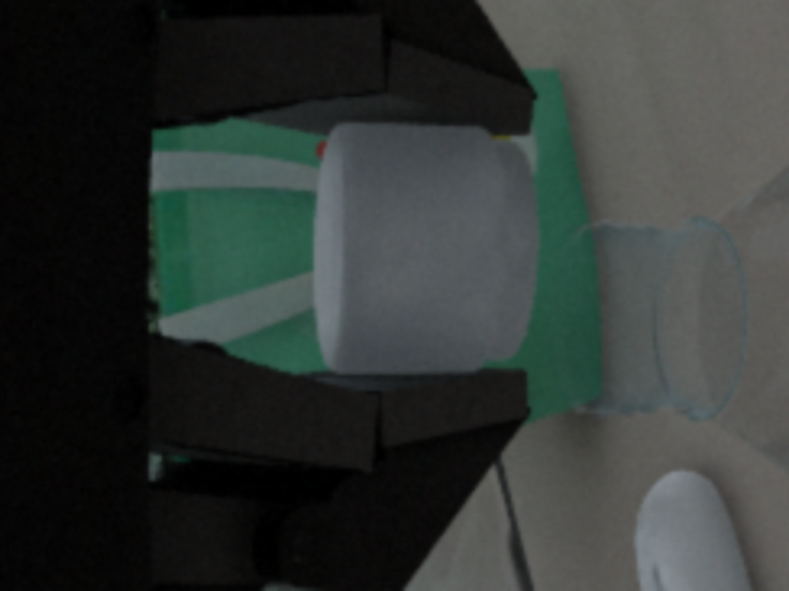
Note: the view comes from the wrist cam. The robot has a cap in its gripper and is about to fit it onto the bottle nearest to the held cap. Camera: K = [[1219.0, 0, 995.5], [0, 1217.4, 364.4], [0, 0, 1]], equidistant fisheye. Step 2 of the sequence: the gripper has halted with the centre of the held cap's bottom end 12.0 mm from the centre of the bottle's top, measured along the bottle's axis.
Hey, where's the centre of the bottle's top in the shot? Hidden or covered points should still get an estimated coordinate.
[591, 318]
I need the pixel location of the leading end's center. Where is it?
[506, 249]
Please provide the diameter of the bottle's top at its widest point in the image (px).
196 px
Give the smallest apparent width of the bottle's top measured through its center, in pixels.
70 px
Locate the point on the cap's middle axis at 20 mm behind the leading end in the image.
[360, 247]
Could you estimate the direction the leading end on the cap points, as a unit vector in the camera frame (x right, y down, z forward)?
[0.78, -0.02, 0.63]
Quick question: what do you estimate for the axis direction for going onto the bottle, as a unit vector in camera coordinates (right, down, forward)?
[0.76, -0.02, 0.64]
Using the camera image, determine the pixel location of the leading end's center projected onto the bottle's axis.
[508, 318]
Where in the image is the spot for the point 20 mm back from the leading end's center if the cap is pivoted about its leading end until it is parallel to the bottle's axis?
[361, 246]
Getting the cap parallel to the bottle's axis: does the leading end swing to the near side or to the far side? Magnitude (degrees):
Far side, 1°
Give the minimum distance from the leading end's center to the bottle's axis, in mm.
9 mm
